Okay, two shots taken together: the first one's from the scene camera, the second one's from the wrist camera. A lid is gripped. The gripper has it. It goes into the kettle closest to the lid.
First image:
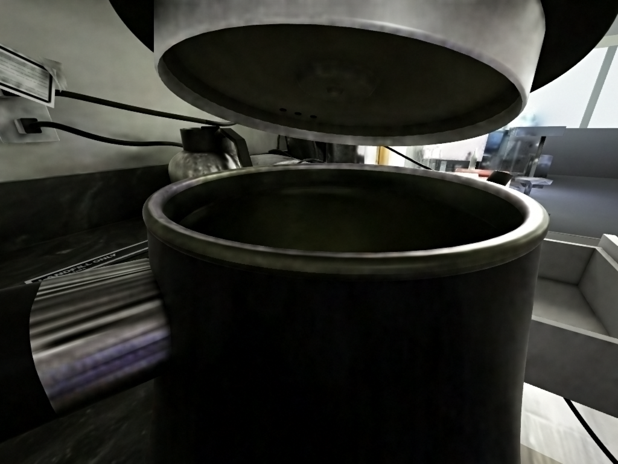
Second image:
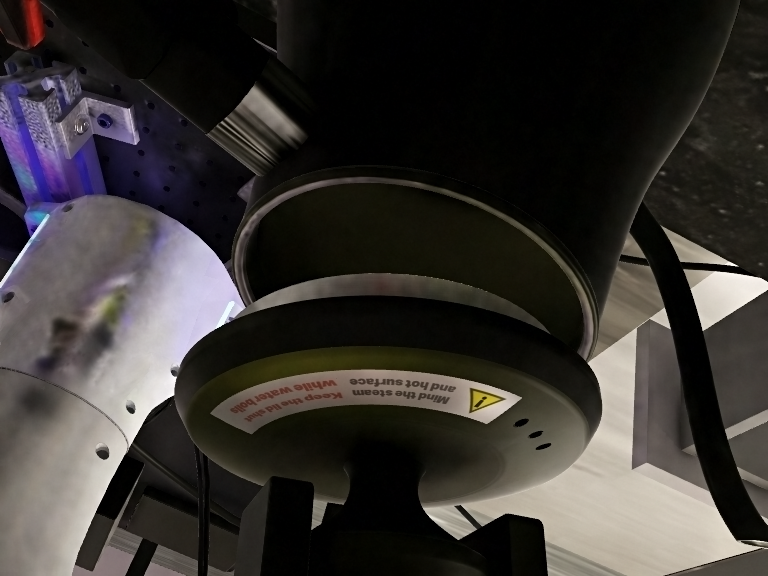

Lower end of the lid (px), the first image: (331, 118)
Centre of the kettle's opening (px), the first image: (333, 182)
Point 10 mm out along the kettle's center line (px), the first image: (334, 140)
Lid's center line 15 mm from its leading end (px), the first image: (340, 44)
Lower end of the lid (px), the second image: (388, 368)
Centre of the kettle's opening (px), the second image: (405, 316)
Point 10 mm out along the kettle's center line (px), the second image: (394, 353)
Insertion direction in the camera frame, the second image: [0.25, -0.75, 0.61]
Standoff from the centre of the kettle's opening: 14.7 mm
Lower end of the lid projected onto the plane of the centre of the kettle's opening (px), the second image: (405, 314)
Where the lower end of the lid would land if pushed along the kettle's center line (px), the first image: (329, 182)

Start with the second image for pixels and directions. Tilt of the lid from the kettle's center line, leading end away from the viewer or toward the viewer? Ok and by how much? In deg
Toward, 3°

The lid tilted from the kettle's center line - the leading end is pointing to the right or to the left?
Left

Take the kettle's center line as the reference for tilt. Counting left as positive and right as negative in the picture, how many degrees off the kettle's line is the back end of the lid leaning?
-13°

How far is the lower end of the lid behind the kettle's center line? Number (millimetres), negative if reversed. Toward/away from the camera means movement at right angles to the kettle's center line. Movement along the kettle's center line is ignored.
-0.8

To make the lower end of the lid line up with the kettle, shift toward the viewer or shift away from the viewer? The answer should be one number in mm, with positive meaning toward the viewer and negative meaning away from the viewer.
-0.8
